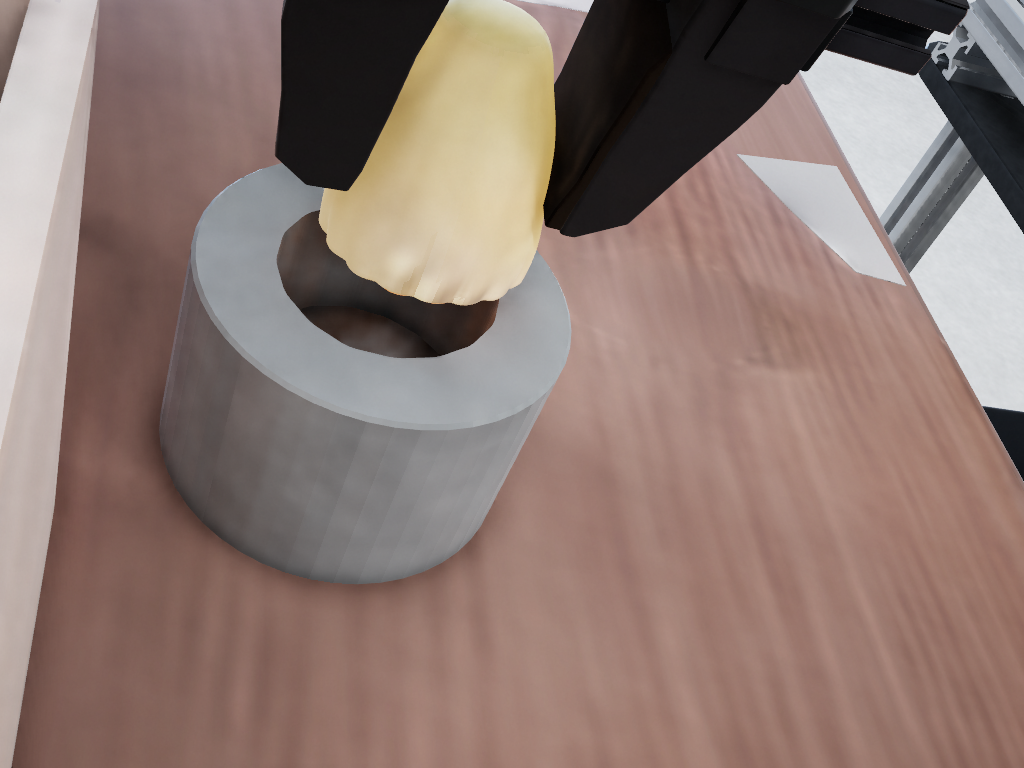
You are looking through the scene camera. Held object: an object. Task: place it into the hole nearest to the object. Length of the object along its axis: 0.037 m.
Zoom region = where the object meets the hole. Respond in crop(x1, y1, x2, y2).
crop(170, 0, 760, 590)
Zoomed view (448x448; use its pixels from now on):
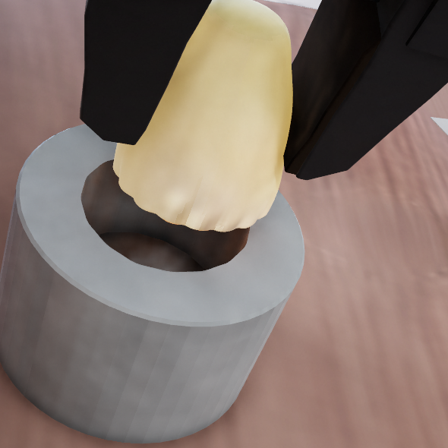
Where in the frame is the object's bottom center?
[191, 186]
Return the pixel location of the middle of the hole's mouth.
[167, 211]
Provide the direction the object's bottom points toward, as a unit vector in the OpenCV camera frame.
[-0.32, 0.73, 0.60]
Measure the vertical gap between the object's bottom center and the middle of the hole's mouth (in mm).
4.1 mm
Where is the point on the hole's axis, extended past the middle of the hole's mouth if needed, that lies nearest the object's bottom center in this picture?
[173, 195]
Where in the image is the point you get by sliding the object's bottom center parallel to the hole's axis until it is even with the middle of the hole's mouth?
[186, 201]
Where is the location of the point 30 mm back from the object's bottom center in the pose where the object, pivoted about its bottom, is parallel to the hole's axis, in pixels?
[239, 54]
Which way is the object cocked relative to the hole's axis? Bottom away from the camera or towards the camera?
towards
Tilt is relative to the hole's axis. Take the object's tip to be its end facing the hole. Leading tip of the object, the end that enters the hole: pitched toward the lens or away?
Toward the lens
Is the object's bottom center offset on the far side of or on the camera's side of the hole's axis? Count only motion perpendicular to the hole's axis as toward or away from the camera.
far side
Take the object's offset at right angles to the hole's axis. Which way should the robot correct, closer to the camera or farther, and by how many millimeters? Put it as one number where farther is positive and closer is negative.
-4.7 mm
